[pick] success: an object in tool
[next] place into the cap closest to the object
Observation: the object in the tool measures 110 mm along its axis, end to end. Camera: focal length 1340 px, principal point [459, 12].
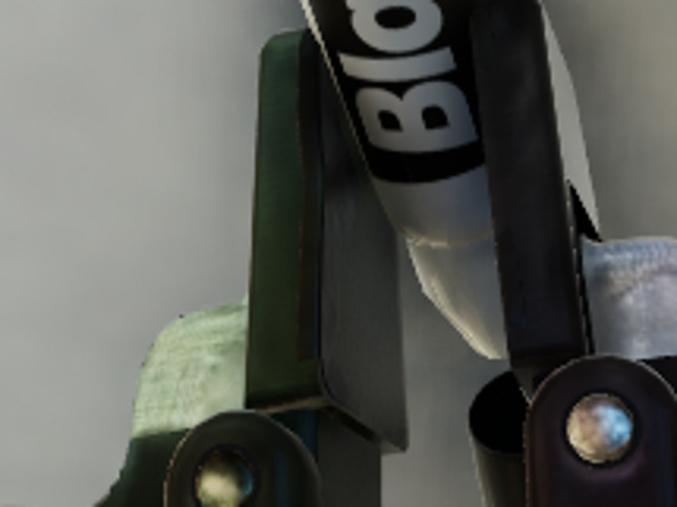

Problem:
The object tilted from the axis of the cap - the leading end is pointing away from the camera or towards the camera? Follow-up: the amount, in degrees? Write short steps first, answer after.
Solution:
Leading end at [507, 332]
30 mm back along its center line: [435, 113]
If it were straight, that would be at [441, 104]
The difference has a component of 6.4 px towards the camera
At about 4.59 px/mm, that's 6.4 / 4.59 = 1.4 mm
Its back end leans asin(1.4 / 30) = 3° that way, so its leading end points away from the camera
=> 3° away
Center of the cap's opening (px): [531, 407]
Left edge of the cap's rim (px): [470, 425]
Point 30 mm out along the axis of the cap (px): [470, 193]
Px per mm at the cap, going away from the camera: 5.9
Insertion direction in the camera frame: [0.24, 0.88, 0.41]
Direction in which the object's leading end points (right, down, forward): [0.26, 0.85, 0.45]
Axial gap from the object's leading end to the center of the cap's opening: 11.3 mm
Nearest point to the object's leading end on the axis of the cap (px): [509, 331]
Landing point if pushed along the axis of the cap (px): [528, 409]
